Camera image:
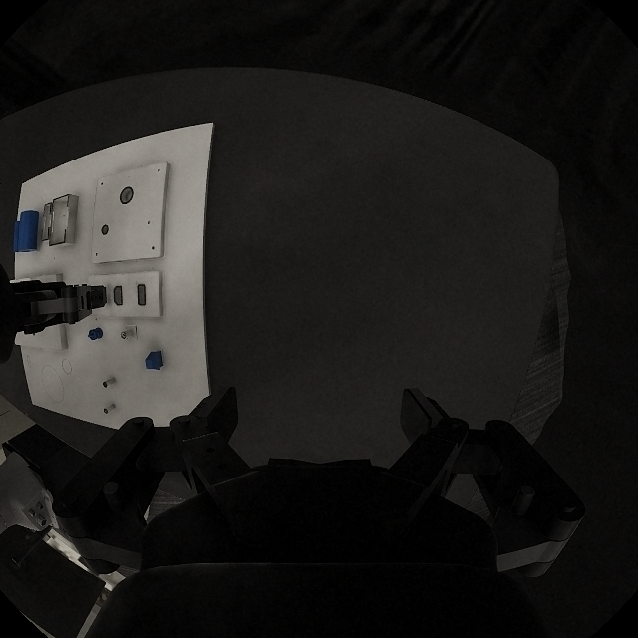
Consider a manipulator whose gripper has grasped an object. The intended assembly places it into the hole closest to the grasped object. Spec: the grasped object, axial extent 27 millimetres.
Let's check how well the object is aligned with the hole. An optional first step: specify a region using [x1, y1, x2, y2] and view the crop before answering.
[60, 250, 160, 350]
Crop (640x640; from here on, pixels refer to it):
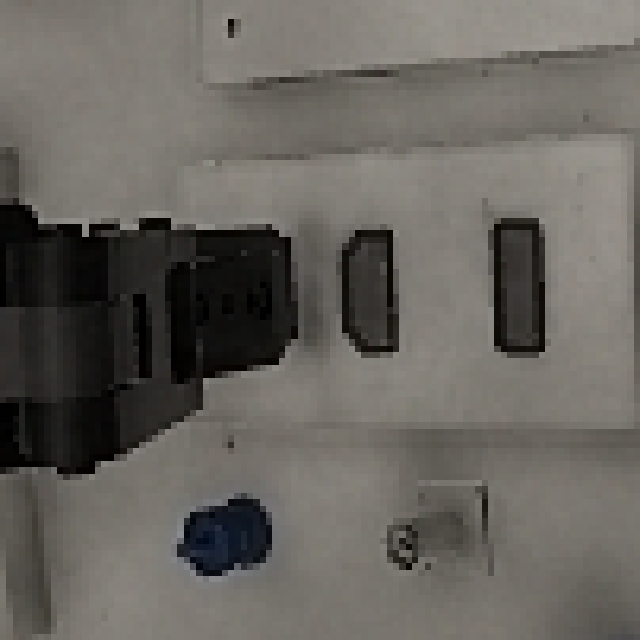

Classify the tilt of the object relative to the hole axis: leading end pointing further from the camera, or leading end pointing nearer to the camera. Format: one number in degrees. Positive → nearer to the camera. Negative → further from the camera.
0

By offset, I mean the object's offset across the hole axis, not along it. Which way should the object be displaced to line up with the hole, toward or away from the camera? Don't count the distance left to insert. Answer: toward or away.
away

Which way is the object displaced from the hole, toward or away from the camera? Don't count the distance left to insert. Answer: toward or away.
toward

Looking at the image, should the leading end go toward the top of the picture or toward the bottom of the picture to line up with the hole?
down

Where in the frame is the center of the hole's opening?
(367, 292)

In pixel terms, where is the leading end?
(279, 287)

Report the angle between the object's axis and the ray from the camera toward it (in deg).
43 deg

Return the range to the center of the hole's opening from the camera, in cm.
36.6 cm

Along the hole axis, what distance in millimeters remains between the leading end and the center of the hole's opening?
31 mm

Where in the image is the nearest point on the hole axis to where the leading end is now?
(260, 305)

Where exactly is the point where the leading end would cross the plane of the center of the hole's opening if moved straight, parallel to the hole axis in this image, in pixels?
(386, 275)
